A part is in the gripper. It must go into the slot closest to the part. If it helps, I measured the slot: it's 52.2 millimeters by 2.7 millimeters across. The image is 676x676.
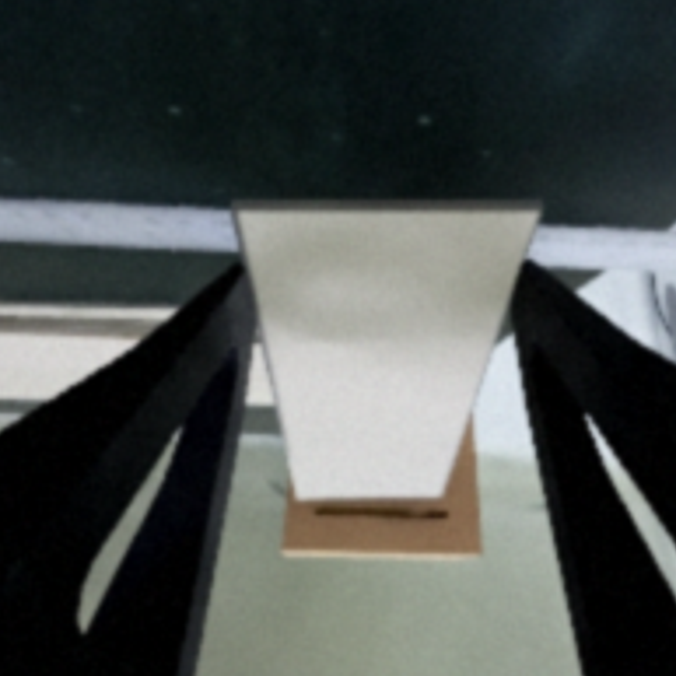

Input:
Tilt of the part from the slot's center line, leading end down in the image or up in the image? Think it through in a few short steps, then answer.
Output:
Leading end at [369, 495]
50 mm back along its center line: [372, 446]
If it were straight, that would be at [383, 475]
The difference has a component of 29.8 px up in the image
At about 3.87 px/mm, that's 29.8 / 3.87 = 7.7 mm
Its back end leans asin(7.7 / 50) = 9° that way, so its leading end points down in the image
Answer: Down

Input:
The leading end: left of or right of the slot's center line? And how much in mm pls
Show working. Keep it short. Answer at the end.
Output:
Leading end at [369, 495], slot at [382, 512]
Gap along the axis ≈ 31.1 mm
Pushed straight in, it lands at [363, 504]
Its miss has a component of 18.9 px left
Scale that way ≈ 2.51 px/mm
Offset = 18.9 / 2.51 = 7.5 mm
Answer: 7.5 mm left

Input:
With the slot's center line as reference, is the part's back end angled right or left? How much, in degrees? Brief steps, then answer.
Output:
Leading end at [369, 495]
50 mm back along its center line: [372, 446]
If it were straight, that would be at [383, 475]
The difference has a component of 10.5 px left
At about 3.41 px/mm, that's 10.5 / 3.41 = 3.1 mm
Its back end leans asin(3.1 / 50) = 4° that way, so its leading end points right
Answer: 4° left
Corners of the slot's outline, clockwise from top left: [316, 506], [447, 510], [447, 518], [316, 514]
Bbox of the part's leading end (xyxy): [296, 491, 441, 499]
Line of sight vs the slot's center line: 7°
